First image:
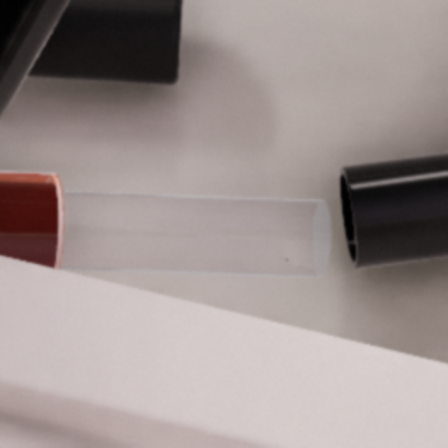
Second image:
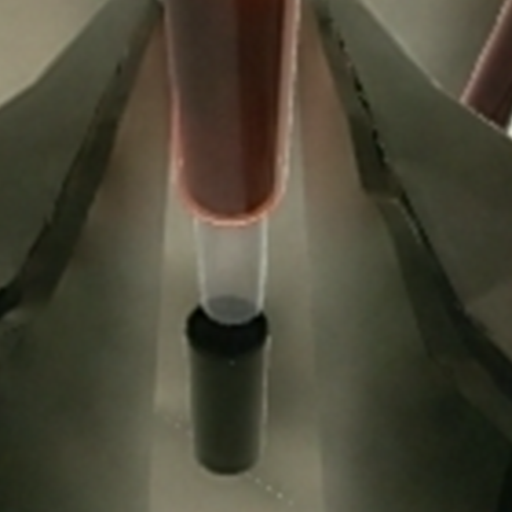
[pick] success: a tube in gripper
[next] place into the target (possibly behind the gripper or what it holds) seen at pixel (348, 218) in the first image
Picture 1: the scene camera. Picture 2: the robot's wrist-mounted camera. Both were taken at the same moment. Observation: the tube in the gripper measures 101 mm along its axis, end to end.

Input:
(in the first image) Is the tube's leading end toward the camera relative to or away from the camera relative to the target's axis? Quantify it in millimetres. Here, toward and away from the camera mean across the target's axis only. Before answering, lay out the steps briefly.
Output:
The first image: leading end at (321, 238), target at (348, 218)
The second image: leading end at (232, 295), target at (226, 327)
Let g be the gap along the axis, d the offset away from the first image's camera, and s the offset downward in the first image
s ≈ 2.2 mm
In the first image it looks 3.9 mm out along the axis: 0.99 g + 0.11 d = 3.9
In the second image it looks 0.8 mm across the axis (right is positive): 0.75 d - 0.67 s = 0.8
Solving: g = 3.6 mm, d = 3.0 mm
Answer: 3.0 mm away
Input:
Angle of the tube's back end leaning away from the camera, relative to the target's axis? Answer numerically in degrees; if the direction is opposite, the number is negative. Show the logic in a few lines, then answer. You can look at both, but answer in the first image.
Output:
If it were straight, the tube would be seen about 84° from end-on
It's seen about 75° from end-on
Its back end leans 84 - 75 = 9° toward the camera, so its leading end points away from the camera
Answer: -9
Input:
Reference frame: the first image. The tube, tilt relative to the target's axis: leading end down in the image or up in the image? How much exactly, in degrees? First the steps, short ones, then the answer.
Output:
Leading end at (321, 238)
30 mm back along its center line: (98, 231)
If it were straight, that would be at (96, 269)
The difference has a component of 36.7 px up in the image
At about 7.64 px/mm, that's 36.7 / 7.64 = 4.8 mm
Its back end leans asin(4.8 / 30) = 9° that way, so its leading end points down in the image
Answer: 9 deg down
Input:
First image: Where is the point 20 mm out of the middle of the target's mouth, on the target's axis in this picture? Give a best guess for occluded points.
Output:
(197, 238)
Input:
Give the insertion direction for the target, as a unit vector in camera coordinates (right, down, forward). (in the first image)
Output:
[0.99, -0.13, 0.10]
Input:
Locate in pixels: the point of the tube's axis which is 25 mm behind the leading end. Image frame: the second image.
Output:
(231, 219)
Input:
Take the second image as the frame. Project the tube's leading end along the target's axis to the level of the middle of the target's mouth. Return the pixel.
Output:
(232, 309)
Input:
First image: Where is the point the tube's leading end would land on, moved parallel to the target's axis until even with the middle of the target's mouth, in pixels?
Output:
(348, 235)
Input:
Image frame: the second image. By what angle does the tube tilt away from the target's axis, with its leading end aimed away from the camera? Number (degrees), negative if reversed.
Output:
+13
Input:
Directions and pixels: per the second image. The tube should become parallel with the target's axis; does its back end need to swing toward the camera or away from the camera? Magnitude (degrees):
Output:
13 deg away
